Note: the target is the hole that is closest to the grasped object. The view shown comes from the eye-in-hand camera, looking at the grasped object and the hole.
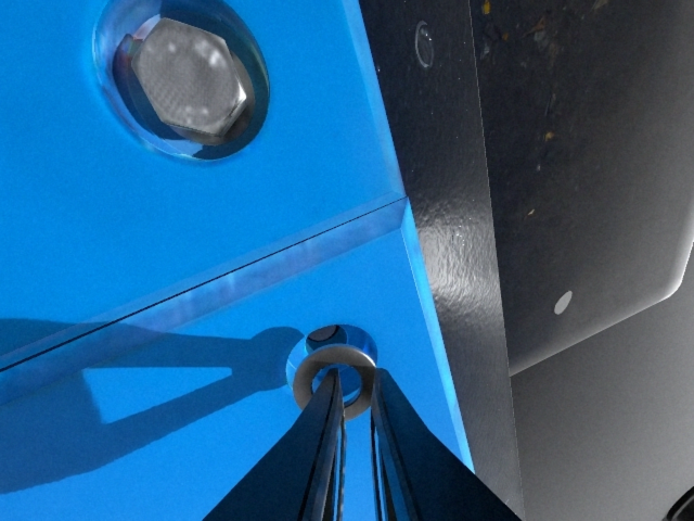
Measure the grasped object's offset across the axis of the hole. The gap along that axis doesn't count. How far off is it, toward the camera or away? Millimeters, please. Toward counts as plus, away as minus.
+10 mm

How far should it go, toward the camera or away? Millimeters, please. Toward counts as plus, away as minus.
-10 mm

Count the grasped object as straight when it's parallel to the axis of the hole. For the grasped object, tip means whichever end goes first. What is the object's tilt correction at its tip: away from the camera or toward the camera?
The tip needs 10° toward the camera.

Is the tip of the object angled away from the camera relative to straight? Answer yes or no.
yes

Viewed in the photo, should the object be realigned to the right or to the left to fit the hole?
Right

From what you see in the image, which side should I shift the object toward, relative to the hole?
The right

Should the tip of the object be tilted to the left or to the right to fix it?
The tip should be tilted to the left.
